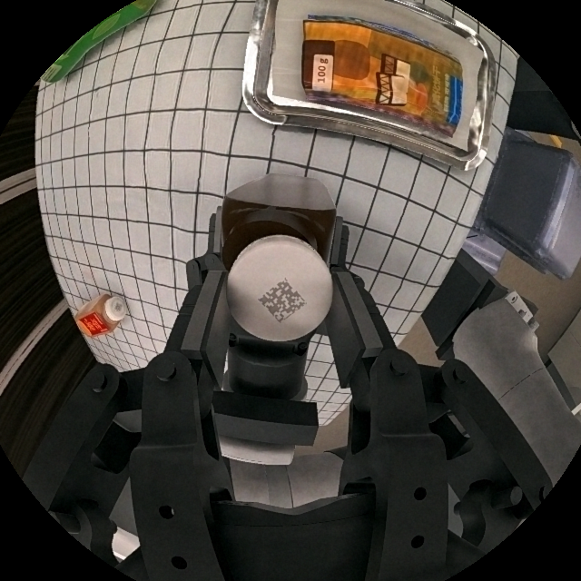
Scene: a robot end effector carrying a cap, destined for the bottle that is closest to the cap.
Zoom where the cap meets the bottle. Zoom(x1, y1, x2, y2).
zoom(170, 180, 350, 360)
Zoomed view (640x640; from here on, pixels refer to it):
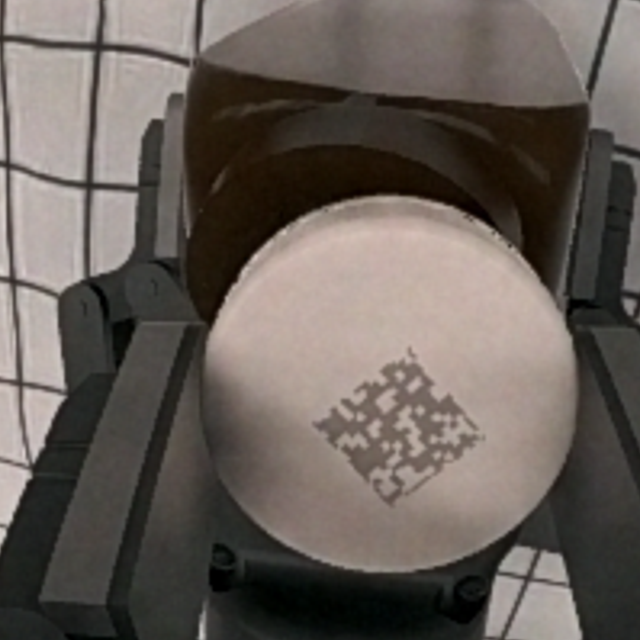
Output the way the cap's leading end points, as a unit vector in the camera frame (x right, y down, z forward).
[-0.07, -0.35, 0.93]
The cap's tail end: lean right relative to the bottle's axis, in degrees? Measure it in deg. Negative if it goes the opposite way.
4
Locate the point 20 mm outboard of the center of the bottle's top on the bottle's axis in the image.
[315, 439]
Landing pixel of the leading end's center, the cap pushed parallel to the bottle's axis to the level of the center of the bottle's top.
[393, 336]
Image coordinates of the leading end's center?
[387, 369]
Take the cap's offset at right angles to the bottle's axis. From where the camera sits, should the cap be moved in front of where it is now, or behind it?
behind
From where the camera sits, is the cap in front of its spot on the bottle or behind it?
in front
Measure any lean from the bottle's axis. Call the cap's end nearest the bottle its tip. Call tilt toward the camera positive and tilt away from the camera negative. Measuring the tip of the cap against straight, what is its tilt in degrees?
-16°
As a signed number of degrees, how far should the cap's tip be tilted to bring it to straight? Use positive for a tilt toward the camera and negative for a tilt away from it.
+16°
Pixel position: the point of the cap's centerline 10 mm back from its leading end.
[390, 401]
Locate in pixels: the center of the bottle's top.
[344, 335]
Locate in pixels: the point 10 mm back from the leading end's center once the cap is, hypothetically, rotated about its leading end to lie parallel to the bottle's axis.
[377, 423]
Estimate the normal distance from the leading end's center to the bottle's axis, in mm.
6
